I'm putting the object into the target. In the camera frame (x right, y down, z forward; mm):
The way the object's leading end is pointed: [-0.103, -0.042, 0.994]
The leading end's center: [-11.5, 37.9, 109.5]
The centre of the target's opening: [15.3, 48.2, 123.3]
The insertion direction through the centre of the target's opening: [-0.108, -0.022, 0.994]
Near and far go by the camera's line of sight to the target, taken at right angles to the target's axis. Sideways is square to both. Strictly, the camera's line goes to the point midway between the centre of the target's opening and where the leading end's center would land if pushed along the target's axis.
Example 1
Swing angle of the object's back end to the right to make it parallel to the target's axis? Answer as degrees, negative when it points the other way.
1

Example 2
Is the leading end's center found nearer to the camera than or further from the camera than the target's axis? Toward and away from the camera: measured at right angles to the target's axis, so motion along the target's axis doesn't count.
Nearer

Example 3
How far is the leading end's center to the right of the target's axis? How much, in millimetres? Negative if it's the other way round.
-23.6

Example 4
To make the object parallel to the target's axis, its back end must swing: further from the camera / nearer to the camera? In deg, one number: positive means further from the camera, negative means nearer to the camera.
-1
